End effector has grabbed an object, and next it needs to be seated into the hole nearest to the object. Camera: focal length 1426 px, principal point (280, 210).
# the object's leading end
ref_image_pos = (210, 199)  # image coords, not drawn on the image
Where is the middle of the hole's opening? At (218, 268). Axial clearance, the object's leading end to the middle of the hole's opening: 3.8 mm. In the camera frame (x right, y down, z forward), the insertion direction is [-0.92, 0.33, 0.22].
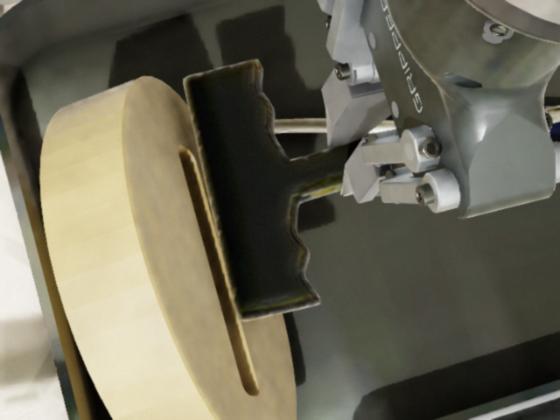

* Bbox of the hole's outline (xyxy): [175, 141, 261, 397]
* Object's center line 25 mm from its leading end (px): (284, 179)
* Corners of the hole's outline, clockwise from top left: (175, 141), (193, 152), (261, 397), (244, 394)
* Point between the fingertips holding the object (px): (339, 175)
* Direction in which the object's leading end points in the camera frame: [-0.96, 0.26, 0.10]
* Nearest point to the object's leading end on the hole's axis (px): (229, 264)
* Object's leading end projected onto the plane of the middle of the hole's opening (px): (199, 202)

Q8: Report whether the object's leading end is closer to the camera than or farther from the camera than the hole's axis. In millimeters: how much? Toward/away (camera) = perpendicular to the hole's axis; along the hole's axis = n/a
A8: 5.7 mm farther

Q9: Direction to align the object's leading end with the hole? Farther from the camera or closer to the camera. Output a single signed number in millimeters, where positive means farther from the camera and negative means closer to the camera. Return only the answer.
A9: -5.7

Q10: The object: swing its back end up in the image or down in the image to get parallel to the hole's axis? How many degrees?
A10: 5° up

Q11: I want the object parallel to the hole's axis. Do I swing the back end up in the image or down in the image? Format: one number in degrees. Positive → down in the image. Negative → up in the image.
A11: -5

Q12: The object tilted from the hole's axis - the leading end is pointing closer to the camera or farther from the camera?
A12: Closer

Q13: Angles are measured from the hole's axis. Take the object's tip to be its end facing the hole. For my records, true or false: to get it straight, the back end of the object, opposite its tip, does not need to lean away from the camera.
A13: True

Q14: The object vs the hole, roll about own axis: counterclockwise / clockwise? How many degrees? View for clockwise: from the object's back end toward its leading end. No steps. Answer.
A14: 1° counterclockwise

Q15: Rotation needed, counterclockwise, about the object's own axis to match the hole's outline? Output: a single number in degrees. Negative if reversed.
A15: -1
